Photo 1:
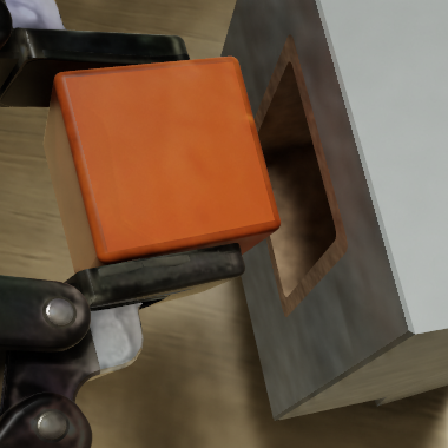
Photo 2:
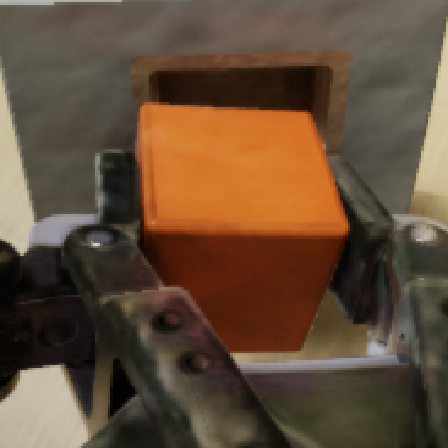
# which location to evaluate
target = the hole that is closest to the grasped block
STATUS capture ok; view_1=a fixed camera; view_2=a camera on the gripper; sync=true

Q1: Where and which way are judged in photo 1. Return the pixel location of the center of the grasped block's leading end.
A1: (236,168)
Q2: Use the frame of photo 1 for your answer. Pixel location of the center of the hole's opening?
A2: (287,188)
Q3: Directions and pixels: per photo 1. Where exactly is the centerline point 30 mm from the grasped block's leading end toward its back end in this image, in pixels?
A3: (110,188)
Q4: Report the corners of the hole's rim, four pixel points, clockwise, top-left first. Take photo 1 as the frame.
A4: (290,57), (337,236), (285,299), (249,151)
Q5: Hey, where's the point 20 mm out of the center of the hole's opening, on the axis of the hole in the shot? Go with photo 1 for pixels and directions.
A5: (205,196)
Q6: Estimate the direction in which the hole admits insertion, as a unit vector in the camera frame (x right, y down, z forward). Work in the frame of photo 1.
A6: [0.94, -0.14, 0.32]
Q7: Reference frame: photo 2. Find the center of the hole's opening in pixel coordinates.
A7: (240,137)
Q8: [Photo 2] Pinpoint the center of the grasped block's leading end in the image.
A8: (214,171)
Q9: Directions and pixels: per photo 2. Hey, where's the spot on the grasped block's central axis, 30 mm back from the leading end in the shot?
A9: (228,265)
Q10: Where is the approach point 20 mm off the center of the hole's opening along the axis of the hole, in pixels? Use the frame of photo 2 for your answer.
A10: (244,196)
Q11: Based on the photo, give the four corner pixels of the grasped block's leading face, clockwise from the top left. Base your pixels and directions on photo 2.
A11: (140,98), (313,107), (277,231), (124,225)
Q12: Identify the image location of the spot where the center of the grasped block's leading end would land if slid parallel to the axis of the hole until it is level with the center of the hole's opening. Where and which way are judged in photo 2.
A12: (214,139)
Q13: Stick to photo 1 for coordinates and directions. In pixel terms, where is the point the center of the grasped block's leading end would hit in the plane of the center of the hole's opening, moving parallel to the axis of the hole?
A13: (281,164)
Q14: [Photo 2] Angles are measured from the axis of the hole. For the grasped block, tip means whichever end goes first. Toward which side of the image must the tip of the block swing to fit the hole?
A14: Right
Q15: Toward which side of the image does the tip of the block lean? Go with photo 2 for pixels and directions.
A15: Left
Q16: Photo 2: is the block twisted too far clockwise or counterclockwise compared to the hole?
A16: clockwise
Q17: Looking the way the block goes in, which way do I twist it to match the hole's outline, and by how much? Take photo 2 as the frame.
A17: Counterclockwise, 9.5°
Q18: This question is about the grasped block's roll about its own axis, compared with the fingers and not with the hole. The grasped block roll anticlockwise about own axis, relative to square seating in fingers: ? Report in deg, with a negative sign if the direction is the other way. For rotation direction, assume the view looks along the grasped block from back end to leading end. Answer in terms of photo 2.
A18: -1.0
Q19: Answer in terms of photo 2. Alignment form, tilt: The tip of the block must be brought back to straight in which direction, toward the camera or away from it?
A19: The tip must be brought back 3.1° toward the camera.
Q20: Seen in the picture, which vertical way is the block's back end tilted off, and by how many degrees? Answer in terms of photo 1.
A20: Down, 3.1°
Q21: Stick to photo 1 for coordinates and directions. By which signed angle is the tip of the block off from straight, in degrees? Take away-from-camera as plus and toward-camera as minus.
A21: +4.9°
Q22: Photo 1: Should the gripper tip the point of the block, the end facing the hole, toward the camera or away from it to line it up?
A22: Toward the camera
